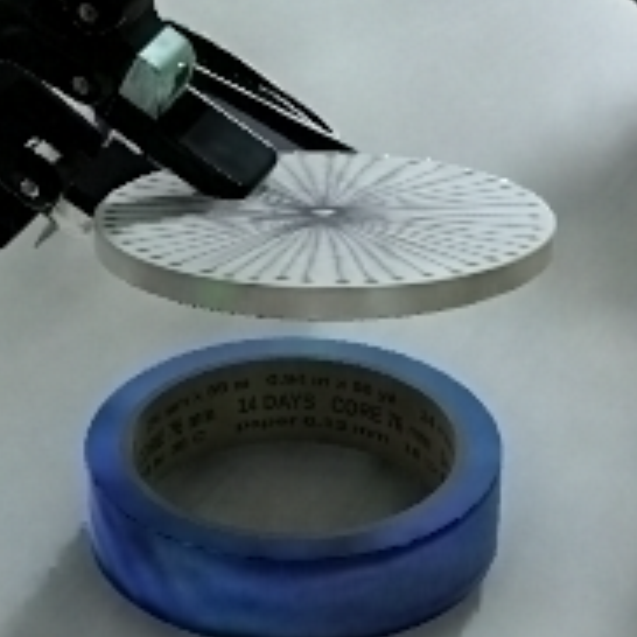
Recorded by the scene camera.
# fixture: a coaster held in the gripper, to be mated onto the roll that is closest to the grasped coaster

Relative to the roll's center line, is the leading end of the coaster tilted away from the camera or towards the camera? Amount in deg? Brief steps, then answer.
If it were straight, the coaster would be seen about 62° from end-on
It's seen about 72° from end-on
Its top leans 72 - 62 = 10° away from the camera, so its leading end points towards the camera
=> Towards, 10 degrees

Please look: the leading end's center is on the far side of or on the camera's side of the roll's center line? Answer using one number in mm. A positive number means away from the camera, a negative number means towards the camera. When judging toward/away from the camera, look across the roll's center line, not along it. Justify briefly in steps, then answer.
Leading end at [322, 247], roll at [293, 440]
Gap along the axis ≈ 45.2 mm
Pushed straight on, it lands at [320, 417]
Its miss has a component of 23.0 px away from the camera
Scale that way ≈ 2.29 px/mm
Offset = 23.0 / 2.29 = 10.0 mm
=> 10.0
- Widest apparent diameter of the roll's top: 417 px
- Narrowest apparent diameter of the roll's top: 223 px
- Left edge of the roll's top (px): [84, 439]
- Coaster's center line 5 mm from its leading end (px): [323, 225]
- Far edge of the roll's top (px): [294, 335]
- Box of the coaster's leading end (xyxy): [93, 182, 552, 323]
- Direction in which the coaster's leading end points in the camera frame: [0.01, 0.92, 0.40]
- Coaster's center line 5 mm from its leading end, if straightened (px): [322, 227]
